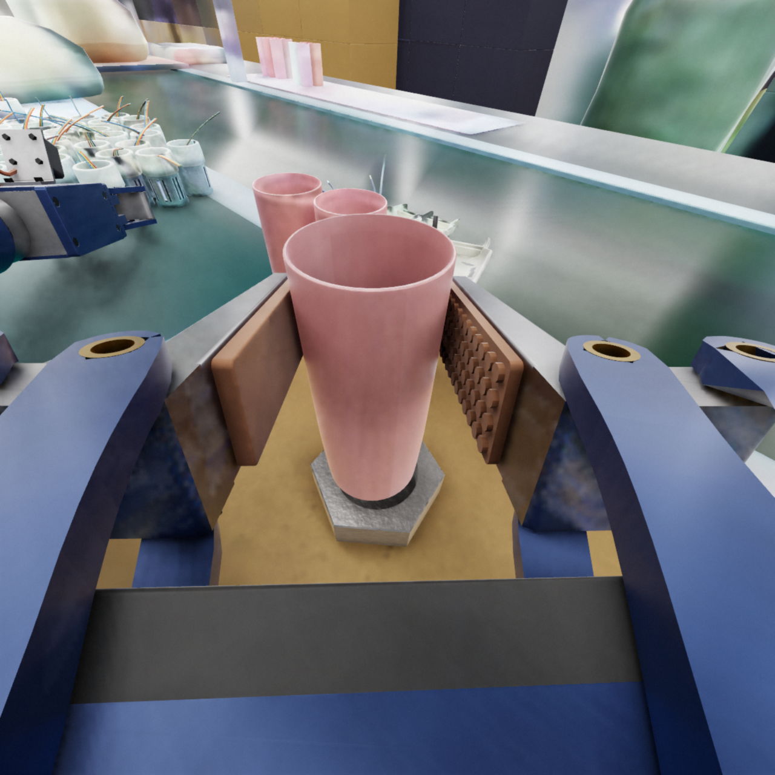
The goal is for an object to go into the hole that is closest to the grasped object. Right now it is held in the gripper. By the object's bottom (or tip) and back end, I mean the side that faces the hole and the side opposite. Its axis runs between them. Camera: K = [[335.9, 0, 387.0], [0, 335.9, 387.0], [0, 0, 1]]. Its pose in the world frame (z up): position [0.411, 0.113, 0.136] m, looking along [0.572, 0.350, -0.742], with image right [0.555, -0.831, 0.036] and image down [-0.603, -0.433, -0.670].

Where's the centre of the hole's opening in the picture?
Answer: [377, 469]
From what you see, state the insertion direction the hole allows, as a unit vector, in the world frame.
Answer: [0.00, 0.00, -1.00]
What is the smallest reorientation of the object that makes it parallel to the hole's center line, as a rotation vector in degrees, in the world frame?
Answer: [1, -1, 0]
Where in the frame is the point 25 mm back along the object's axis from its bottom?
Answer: [372, 425]
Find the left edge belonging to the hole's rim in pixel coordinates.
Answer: [336, 468]
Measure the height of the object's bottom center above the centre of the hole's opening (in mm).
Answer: 14 mm
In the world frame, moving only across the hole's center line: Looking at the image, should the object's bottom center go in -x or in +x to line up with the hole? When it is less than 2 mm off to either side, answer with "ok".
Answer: +x
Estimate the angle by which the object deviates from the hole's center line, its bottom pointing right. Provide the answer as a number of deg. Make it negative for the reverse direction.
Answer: 1
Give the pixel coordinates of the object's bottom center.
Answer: [372, 461]
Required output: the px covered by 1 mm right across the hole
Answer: 2.2
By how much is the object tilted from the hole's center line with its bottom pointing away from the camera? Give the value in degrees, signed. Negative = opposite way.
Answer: -1
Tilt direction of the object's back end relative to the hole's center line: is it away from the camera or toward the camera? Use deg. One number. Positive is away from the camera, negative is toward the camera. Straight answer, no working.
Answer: 1
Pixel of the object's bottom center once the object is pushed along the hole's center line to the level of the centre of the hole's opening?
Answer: [372, 476]
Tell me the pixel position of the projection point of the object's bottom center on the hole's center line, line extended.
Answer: [377, 453]
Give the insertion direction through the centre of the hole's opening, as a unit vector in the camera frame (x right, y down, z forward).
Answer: [-0.04, 0.67, 0.74]
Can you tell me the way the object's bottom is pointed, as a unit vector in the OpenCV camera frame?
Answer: [-0.03, 0.68, 0.73]
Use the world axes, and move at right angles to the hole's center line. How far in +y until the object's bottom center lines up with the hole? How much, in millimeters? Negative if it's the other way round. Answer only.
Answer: 0
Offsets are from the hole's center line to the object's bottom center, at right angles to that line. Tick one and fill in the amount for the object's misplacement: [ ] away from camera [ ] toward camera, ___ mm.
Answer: Toward camera, 4 mm
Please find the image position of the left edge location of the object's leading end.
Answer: [330, 460]
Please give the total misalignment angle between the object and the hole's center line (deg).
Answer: 1 degree
